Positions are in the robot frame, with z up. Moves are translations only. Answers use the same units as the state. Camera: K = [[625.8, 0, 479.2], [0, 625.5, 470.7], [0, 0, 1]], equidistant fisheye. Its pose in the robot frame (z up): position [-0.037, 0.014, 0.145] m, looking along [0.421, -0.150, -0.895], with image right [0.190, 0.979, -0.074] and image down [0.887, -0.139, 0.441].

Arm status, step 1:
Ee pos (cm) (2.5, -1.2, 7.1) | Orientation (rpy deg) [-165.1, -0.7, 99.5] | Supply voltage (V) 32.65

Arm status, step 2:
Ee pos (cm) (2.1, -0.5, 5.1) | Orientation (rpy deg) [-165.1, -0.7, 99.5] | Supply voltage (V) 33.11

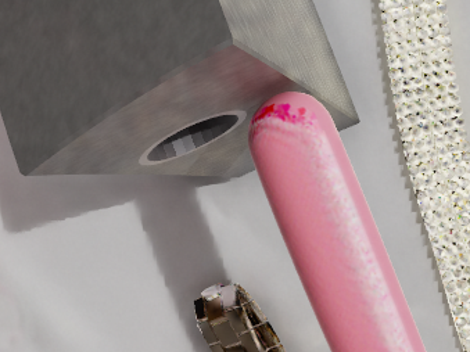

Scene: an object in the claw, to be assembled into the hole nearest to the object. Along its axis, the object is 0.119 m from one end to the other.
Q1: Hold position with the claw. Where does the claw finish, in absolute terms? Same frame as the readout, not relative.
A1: (2.1, -0.5, 5.1)
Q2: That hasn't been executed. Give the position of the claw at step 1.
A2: (2.5, -1.2, 7.1)
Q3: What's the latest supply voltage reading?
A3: 33.11 V
